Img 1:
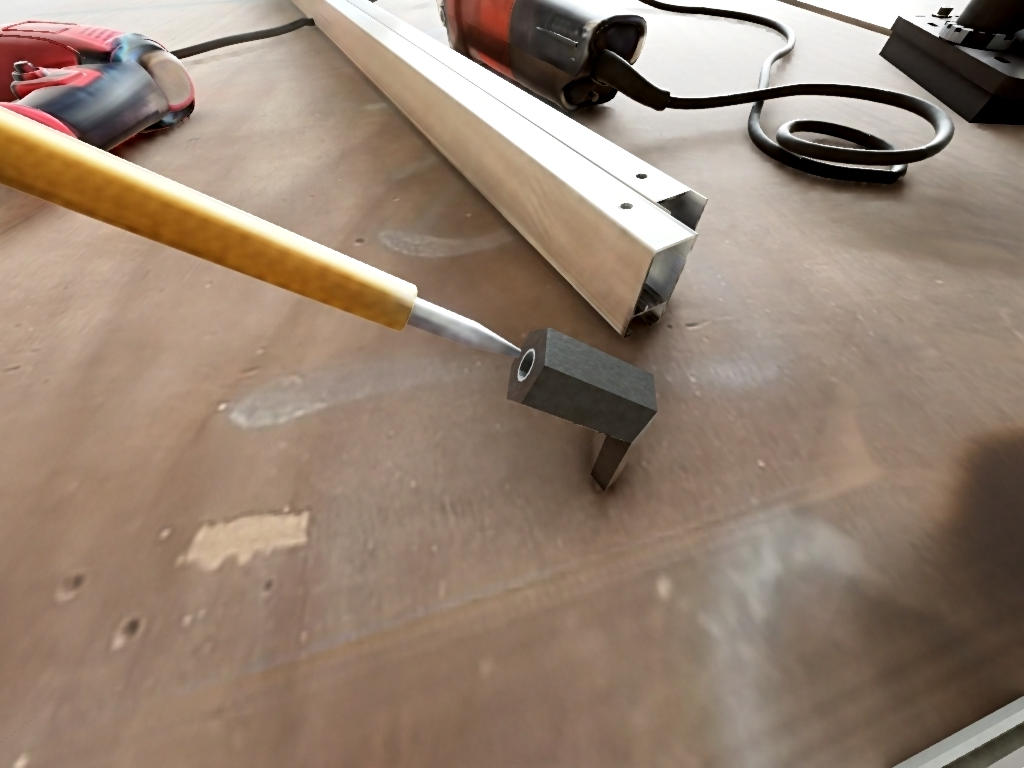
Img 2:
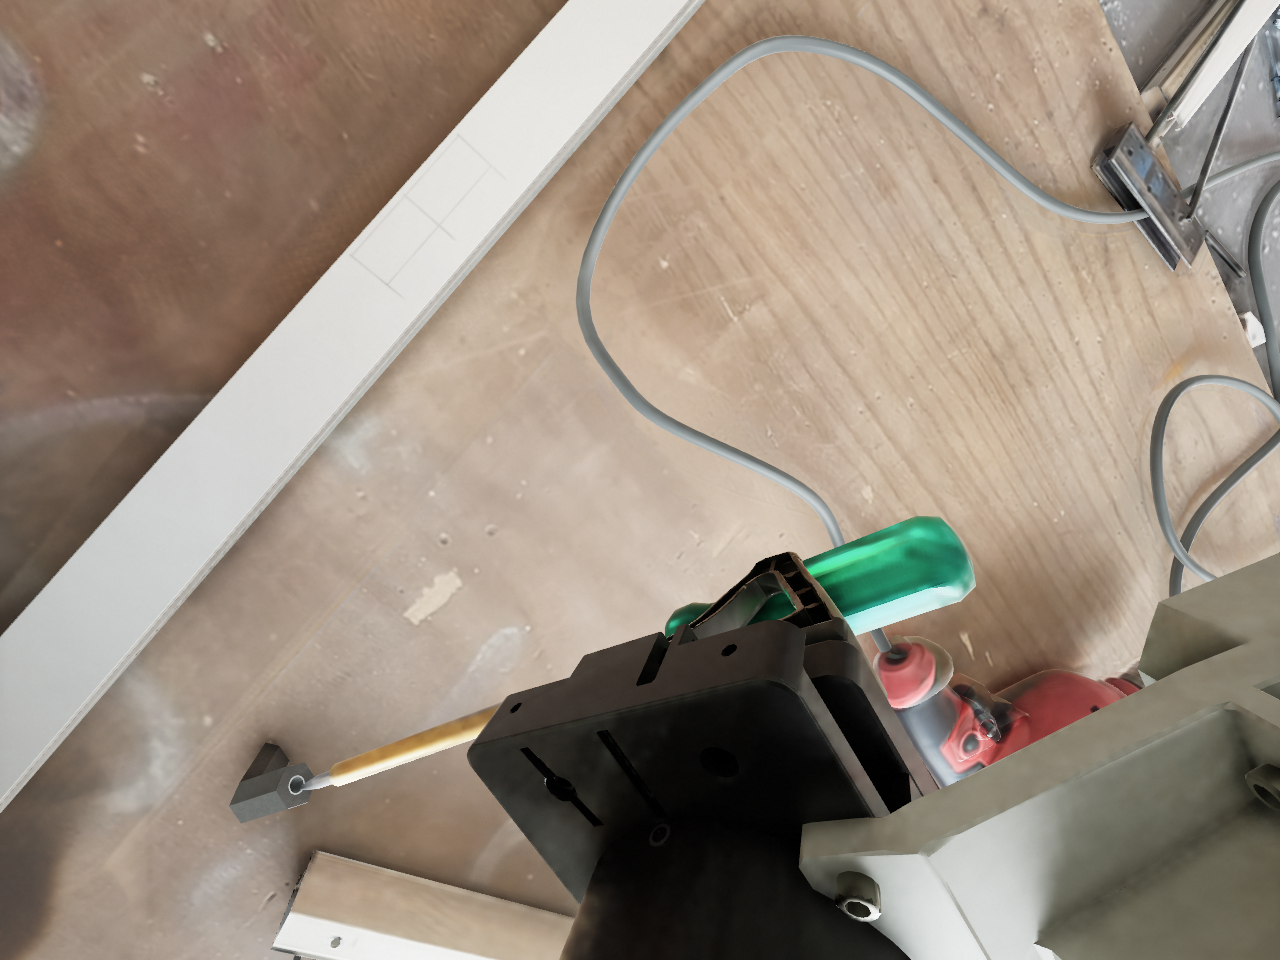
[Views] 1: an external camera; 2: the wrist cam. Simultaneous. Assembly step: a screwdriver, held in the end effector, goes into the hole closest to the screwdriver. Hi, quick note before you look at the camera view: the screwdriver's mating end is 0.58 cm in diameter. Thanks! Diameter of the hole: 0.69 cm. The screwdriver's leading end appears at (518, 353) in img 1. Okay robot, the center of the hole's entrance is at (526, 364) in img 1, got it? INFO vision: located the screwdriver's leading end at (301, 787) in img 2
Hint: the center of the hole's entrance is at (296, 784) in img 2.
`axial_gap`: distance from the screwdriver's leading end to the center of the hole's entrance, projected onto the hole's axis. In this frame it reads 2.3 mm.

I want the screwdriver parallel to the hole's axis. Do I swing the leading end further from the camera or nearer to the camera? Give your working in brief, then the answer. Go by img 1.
If it were straight, the screwdriver would be seen about 71° from end-on
It's seen about 66° from end-on
Its rear end leans 71 - 66 = 5° nearer to the camera, so its leading end points further from the camera
=> Nearer
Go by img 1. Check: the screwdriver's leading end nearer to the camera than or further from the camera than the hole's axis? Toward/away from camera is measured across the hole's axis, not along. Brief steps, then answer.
Img 1: leading end at (518, 353), hole at (526, 364)
Img 2: leading end at (301, 787), hole at (296, 784)
Let g be the gap along the axis, d the offset away from img 1's camera, and s the offset downward in img 1
s ≈ -1.8 mm
In img 1 it looks 2.5 mm out along the axis: 0.94 g + 0.35 d = 2.5
In img 2 it looks 1.9 mm out along the axis: 0.61 g + 0.78 d + 0.14 s = 1.9
Solving: g = 2.3 mm, d = 1.0 mm
=> Further
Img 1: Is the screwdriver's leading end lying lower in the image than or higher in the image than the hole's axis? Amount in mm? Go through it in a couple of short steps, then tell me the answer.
Leading end at (518, 353), hole at (526, 364)
Gap along the axis ≈ 2.3 mm
Pushed straight in, it lands at (527, 357)
Its miss has a component of 7.7 px toward the top of the picture
Scale that way ≈ 4.36 px/mm
Offset = 7.7 / 4.36 = 1.8 mm
=> Higher, 1.8 mm
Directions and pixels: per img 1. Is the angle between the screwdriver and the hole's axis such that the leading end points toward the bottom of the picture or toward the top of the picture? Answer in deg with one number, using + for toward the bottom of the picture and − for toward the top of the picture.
-1
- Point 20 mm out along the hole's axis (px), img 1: (443, 331)
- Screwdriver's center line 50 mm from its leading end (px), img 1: (270, 254)
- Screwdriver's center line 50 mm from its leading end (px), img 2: (375, 761)
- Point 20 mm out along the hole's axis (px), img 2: (328, 774)
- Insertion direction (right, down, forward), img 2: [-0.88, 0.38, 0.28]
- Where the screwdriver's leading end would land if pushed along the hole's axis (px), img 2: (298, 788)
